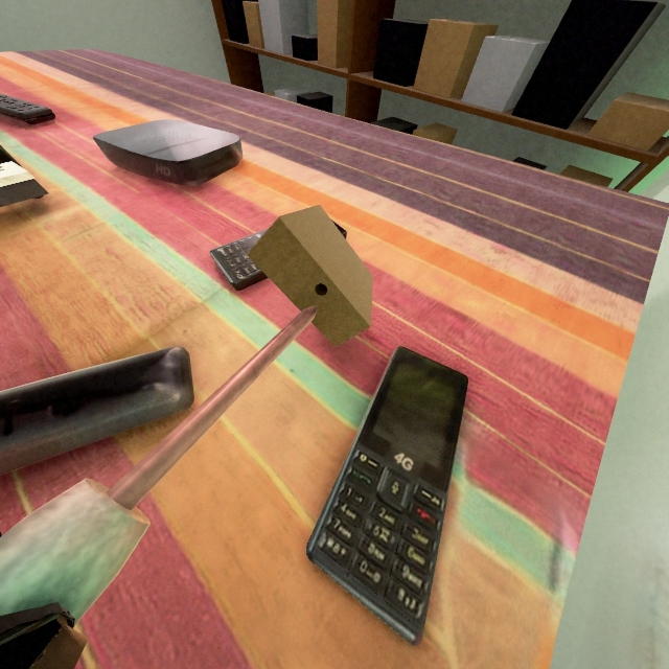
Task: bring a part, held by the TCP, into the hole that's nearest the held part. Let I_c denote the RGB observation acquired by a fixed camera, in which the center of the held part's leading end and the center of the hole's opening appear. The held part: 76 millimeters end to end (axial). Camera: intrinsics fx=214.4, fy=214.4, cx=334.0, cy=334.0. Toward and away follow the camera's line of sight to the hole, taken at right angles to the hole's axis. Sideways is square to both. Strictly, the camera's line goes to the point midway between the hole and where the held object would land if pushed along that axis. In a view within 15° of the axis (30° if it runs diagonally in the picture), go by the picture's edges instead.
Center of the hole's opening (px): [321, 289]
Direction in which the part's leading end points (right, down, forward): [0.43, -0.57, 0.70]
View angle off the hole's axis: 26°
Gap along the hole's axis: 20.5 mm
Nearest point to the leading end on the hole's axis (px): [307, 315]
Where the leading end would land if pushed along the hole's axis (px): [327, 283]
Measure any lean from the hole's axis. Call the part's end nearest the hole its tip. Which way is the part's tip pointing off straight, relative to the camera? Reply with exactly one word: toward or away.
toward
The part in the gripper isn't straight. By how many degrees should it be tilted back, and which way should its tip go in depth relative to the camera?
11°, tip away from the camera
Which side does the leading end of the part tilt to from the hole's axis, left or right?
Right
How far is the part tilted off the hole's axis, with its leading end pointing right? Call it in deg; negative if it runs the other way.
12
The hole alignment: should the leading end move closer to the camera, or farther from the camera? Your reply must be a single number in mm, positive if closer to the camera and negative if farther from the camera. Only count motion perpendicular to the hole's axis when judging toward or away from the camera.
-3.4
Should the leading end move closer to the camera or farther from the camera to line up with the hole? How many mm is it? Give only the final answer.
Farther, 3.4 mm
